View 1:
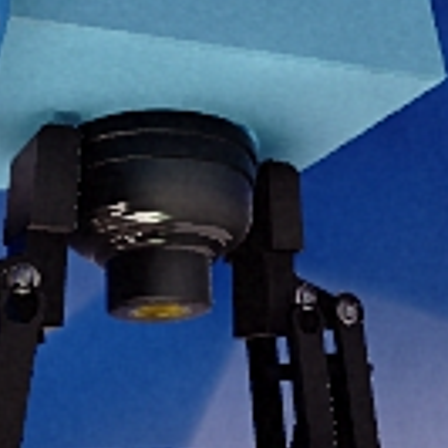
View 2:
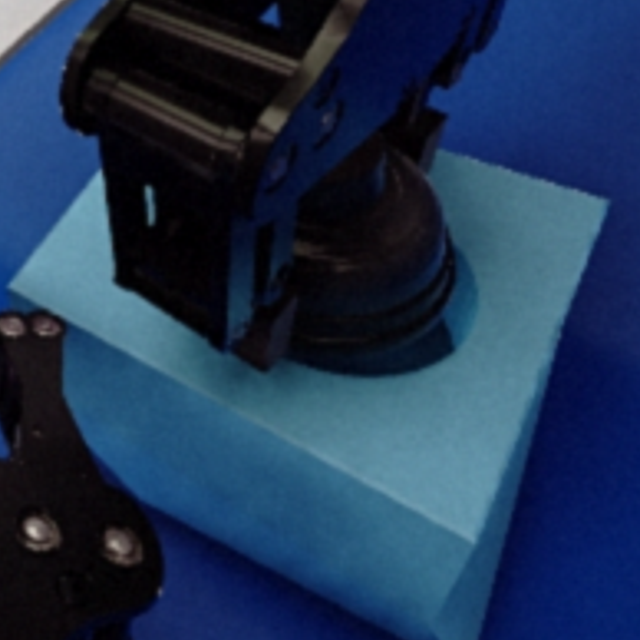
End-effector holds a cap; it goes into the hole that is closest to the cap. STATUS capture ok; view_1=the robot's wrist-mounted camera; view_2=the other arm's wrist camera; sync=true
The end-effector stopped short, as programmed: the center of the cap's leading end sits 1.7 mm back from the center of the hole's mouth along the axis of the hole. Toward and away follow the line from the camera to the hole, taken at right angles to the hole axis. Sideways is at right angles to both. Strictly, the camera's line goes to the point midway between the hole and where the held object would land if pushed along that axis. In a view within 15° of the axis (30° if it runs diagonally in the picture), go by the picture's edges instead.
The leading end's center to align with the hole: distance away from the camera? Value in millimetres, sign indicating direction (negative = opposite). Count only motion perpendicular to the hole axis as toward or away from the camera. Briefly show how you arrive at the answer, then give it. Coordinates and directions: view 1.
View 1: leading end at [154, 155], hole at [153, 152]
View 2: leading end at [309, 257], hole at [326, 267]
Let g be the gap along the axis, d the offset away from view 1's camera, and s the offset to the right in view 1
s ≈ 0.1 mm
In view 1 it looks 0.6 mm out along the axis: 0.94 g + 0.35 d = 0.6
In view 2 it looks -2.8 mm across the axis (right is positive): 0.99 d - 0.12 s = -2.8
Solving: g = 1.7 mm, d = -2.8 mm
Answer: 2.8
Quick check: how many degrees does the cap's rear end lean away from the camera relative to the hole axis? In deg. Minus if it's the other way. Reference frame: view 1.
-5
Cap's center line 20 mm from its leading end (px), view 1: [157, 252]
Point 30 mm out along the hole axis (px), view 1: [159, 301]
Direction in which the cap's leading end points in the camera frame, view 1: [-0.06, -0.88, 0.46]
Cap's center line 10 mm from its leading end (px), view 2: [310, 222]
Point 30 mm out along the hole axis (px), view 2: [350, 154]
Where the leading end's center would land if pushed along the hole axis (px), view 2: [308, 263]
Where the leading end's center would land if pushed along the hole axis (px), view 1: [153, 147]
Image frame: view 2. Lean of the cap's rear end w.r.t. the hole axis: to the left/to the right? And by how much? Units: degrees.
5 degrees left
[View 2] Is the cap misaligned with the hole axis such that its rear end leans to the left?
Yes
